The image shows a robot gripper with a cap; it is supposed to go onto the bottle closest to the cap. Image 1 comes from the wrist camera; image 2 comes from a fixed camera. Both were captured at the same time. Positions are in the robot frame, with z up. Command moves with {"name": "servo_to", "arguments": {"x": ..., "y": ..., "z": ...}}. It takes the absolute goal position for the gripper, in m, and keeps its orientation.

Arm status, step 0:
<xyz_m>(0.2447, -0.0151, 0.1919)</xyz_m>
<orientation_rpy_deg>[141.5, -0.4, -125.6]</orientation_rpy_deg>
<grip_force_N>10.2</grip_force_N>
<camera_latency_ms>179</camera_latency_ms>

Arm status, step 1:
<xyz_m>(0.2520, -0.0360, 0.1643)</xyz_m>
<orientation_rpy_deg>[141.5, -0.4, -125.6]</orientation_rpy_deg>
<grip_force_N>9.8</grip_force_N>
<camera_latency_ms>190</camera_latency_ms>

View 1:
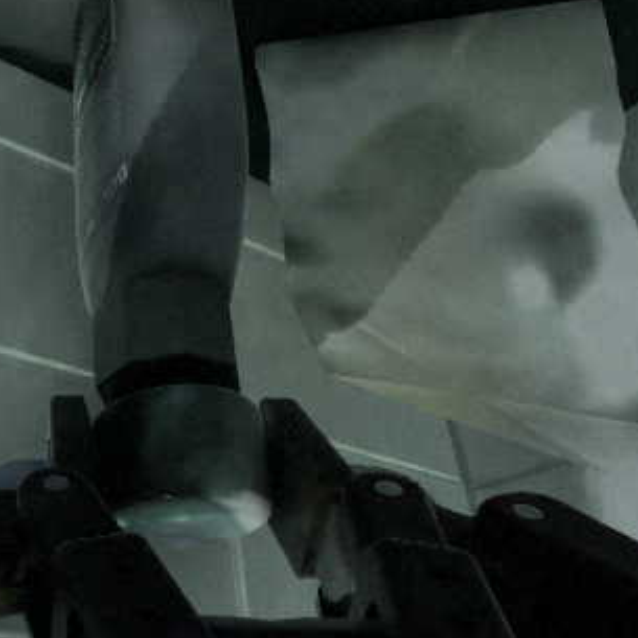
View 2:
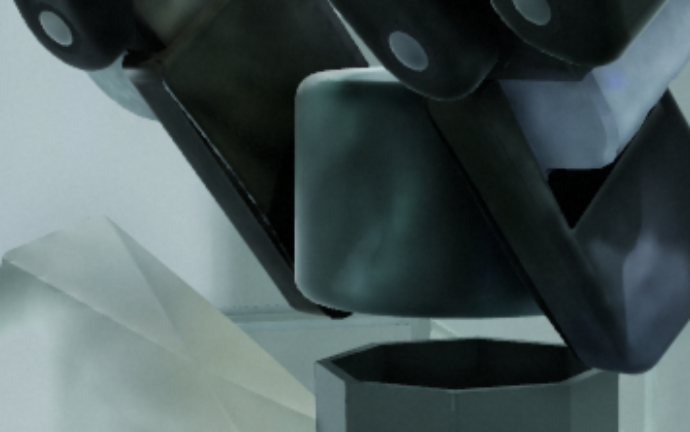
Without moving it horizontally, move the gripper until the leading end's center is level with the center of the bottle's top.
{"name": "servo_to", "arguments": {"x": 0.2520, "y": -0.0360, "z": 0.1577}}
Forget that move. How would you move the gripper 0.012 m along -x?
{"name": "servo_to", "arguments": {"x": 0.2400, "y": -0.0360, "z": 0.1643}}
